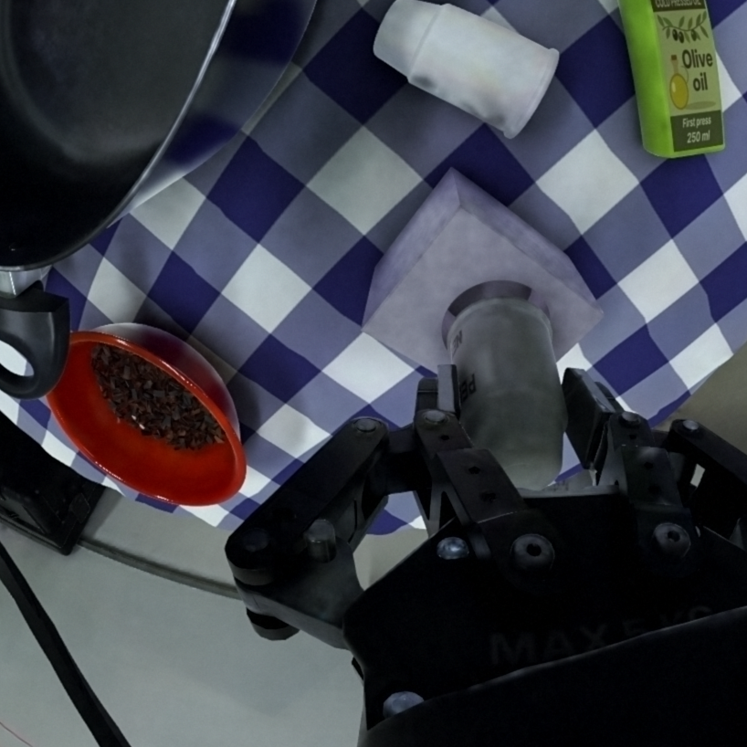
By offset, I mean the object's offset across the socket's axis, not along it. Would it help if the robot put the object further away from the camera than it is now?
No
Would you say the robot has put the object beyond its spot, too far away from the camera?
Yes
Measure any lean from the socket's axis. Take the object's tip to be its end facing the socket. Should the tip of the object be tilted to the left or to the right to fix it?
The tip should be tilted to the left.
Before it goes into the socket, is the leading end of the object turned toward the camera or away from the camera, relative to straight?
toward
